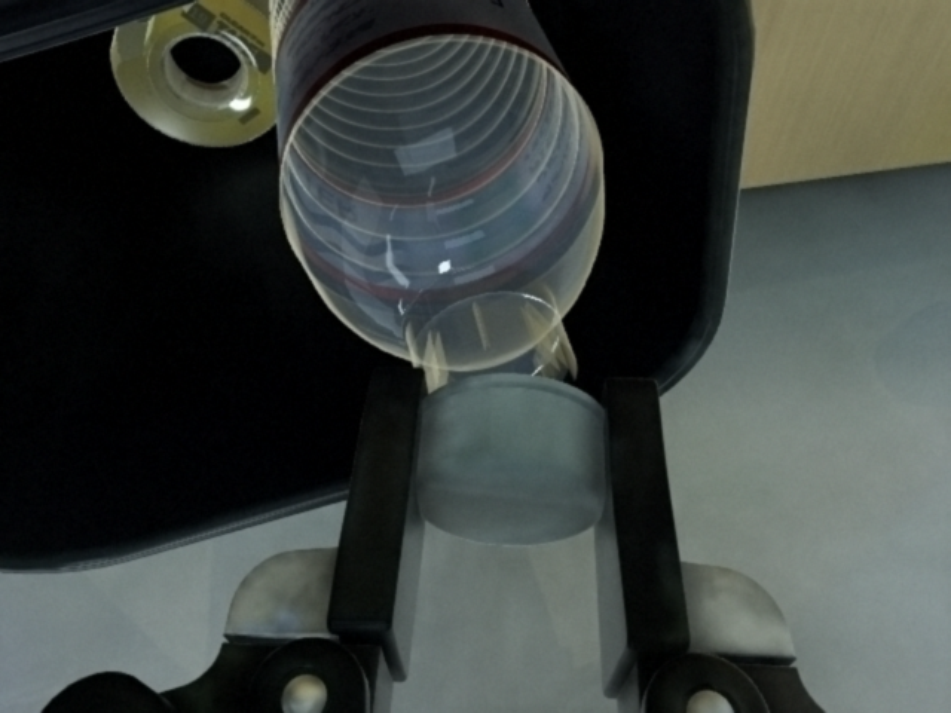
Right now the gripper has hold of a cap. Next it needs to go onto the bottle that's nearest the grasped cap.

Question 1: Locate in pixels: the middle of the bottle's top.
(500, 388)

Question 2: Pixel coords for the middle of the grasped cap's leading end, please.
(510, 431)

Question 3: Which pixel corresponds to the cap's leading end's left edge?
(414, 436)

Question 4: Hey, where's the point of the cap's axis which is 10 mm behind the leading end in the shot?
(508, 493)

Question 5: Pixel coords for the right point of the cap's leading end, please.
(612, 426)

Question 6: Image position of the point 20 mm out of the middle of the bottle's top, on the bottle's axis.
(532, 500)

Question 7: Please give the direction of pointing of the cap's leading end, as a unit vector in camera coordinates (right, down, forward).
[0.06, -0.79, 0.61]

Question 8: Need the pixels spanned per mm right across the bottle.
6.4

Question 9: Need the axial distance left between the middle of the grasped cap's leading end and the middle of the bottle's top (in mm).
9.4 mm

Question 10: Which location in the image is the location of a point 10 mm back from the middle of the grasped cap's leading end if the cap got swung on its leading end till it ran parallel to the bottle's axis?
(527, 491)

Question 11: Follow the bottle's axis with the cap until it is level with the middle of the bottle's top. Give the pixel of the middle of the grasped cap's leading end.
(496, 381)

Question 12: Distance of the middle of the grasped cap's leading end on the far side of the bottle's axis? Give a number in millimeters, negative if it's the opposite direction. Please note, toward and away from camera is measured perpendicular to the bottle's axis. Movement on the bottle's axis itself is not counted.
-2.0

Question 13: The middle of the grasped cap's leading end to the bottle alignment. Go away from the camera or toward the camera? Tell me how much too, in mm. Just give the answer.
Away, 2.0 mm

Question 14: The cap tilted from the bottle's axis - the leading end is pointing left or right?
Right

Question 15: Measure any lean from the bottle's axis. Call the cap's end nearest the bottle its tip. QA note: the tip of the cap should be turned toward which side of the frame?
Left
